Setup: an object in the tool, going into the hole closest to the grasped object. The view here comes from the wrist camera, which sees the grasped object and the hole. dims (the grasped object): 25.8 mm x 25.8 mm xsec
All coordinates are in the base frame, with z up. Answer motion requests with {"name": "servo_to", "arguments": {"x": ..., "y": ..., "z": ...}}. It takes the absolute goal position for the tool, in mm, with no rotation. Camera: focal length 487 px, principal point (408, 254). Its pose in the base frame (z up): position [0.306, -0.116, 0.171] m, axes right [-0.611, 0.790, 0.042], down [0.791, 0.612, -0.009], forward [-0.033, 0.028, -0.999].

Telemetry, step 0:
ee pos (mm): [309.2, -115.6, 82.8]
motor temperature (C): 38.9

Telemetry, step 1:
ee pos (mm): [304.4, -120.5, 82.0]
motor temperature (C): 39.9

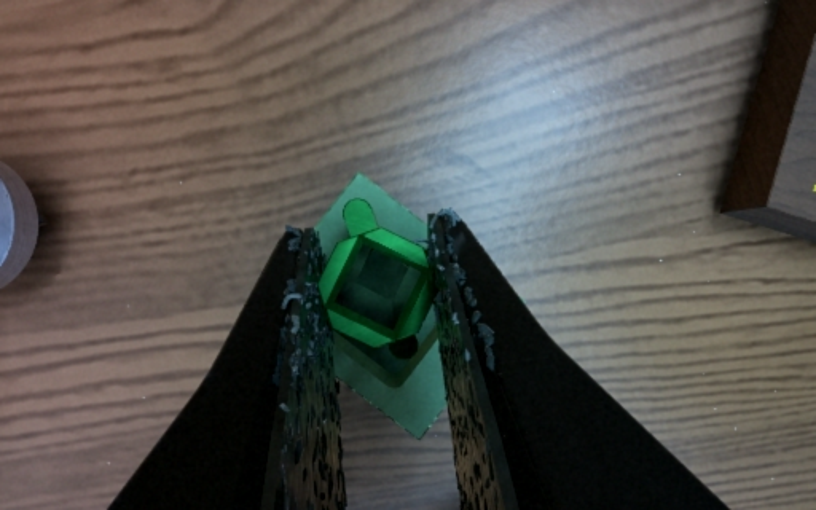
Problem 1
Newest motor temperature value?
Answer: 39.9 C

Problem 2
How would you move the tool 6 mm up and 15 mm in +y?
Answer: {"name": "servo_to", "arguments": {"x": 304.4, "y": -105.5, "z": 88.0}}

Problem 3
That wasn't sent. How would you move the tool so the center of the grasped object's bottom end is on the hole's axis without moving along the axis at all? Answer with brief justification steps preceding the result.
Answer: Now at [304.4, -120.5, 82.0]
Move by [9.2, 8.4, 0.0]
x: 304.4 + 9.2 = 313.6
y: -120.5 + 8.4 = -112.1
z: 82.0 + 0.0 = 82.0
=> {"name": "servo_to", "arguments": {"x": 313.6, "y": -112.1, "z": 82.0}}
